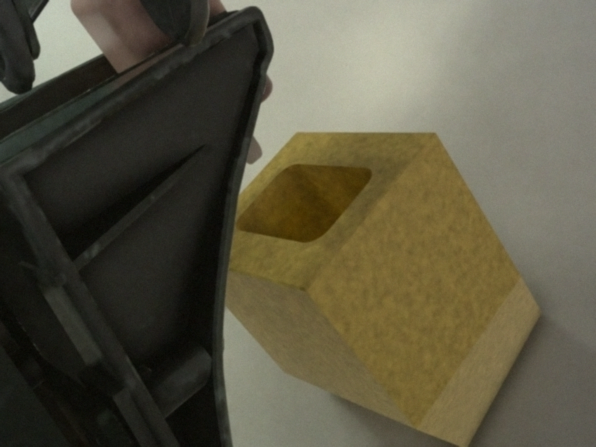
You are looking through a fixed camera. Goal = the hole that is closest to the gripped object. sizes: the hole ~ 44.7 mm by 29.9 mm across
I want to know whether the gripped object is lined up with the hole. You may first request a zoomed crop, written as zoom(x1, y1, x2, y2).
zoom(110, 10, 480, 380)
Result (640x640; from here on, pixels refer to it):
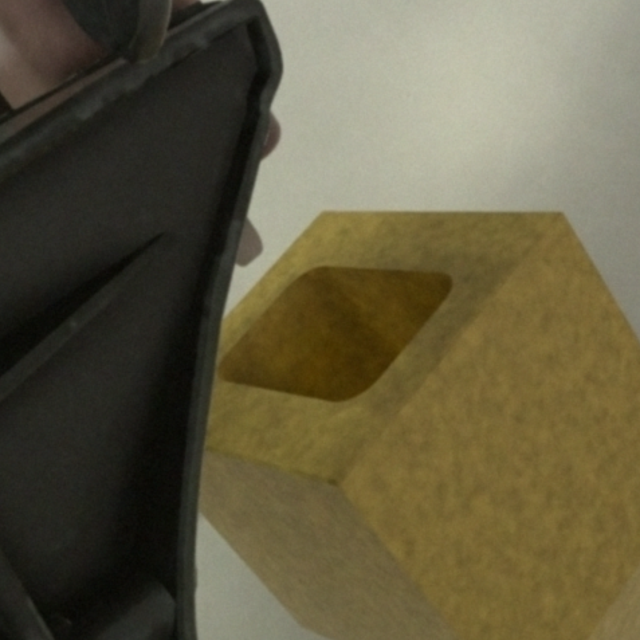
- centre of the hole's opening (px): [328, 328]
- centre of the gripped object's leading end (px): [237, 253]
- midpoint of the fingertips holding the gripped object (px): [176, 119]
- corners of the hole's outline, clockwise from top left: [306, 264], [466, 274], [356, 406], [205, 377]
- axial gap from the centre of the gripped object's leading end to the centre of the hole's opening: 19.8 mm
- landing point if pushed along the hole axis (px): [301, 338]
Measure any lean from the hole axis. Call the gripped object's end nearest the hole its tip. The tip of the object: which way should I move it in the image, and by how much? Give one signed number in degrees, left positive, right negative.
-2°
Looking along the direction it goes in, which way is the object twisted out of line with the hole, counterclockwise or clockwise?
It's twisted 11° clockwise out of line.
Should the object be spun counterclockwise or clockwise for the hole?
Counterclockwise
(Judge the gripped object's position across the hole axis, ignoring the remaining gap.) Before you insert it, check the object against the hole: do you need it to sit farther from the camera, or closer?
Closer
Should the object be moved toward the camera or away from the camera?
toward the camera
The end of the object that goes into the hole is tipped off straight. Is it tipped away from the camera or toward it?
toward
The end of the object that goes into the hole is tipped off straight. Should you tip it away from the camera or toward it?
away
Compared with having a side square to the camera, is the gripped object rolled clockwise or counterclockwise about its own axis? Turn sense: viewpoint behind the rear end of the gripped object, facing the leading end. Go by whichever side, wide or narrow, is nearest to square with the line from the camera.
counterclockwise
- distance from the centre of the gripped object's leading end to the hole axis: 5.7 mm
